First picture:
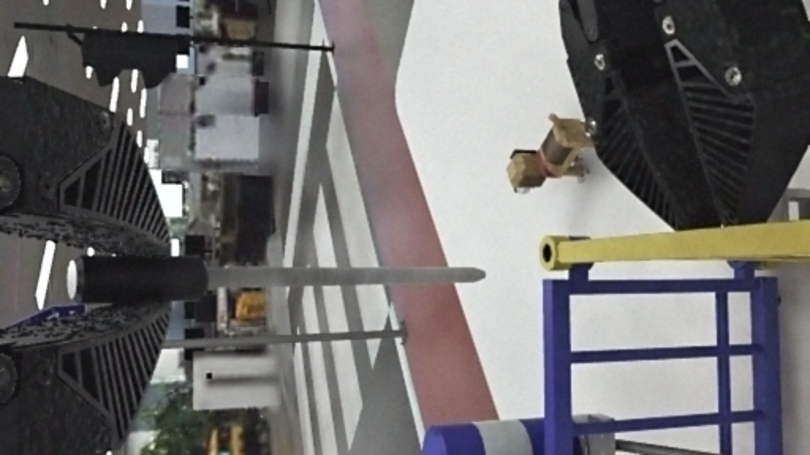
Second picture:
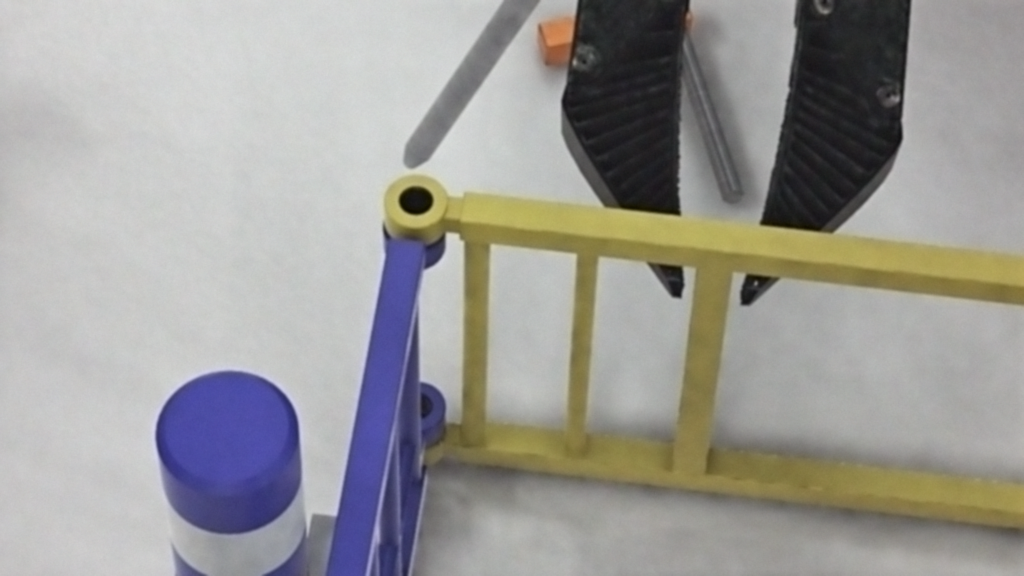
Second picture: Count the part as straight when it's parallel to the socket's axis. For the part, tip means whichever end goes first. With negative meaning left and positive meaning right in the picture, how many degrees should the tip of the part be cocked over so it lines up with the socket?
20°
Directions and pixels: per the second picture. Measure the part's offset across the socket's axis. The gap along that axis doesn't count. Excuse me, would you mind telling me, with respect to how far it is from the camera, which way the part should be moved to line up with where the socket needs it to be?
Farther from the camera
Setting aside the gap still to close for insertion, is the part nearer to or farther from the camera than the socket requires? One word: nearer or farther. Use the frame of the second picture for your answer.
nearer
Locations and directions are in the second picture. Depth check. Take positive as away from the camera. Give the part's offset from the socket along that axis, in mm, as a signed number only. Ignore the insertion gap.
-8.1
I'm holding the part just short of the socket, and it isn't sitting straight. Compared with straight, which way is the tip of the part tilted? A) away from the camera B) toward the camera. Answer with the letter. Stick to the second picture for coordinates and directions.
A
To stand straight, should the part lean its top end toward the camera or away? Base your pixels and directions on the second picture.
away
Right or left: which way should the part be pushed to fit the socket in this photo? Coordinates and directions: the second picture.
It should be pushed to the right.
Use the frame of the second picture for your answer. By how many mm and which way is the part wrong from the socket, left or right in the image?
1.1 mm left
